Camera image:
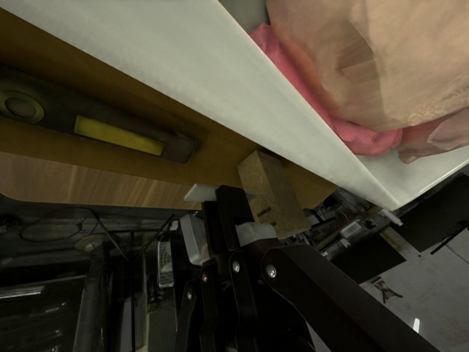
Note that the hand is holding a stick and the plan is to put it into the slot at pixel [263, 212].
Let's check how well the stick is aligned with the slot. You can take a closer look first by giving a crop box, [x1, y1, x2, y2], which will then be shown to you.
[180, 150, 290, 260]
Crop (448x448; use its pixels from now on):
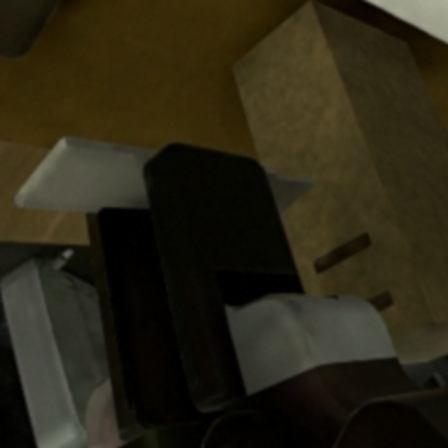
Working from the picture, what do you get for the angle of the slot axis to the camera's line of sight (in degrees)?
38°
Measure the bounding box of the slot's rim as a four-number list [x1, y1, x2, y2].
[312, 230, 372, 275]
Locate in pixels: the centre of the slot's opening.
[341, 253]
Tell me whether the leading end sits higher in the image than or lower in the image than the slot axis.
Higher
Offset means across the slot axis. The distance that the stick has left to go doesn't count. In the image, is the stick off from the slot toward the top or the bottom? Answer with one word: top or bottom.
top
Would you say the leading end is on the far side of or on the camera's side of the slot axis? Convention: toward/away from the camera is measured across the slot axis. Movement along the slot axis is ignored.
Camera's side
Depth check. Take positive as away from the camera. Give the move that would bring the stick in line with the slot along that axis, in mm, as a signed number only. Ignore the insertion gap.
+3.5
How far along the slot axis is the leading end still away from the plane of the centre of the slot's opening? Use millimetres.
21.0 mm
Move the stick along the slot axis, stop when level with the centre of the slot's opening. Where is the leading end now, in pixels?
[358, 209]
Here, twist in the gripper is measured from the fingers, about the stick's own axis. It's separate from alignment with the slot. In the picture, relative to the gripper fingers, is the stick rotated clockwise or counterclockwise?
It's rotated counterclockwise.
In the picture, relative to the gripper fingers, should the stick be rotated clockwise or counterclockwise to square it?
It should be rotated clockwise.
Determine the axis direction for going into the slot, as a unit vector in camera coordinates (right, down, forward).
[0.73, 0.20, 0.65]
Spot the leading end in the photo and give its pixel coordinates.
[294, 198]
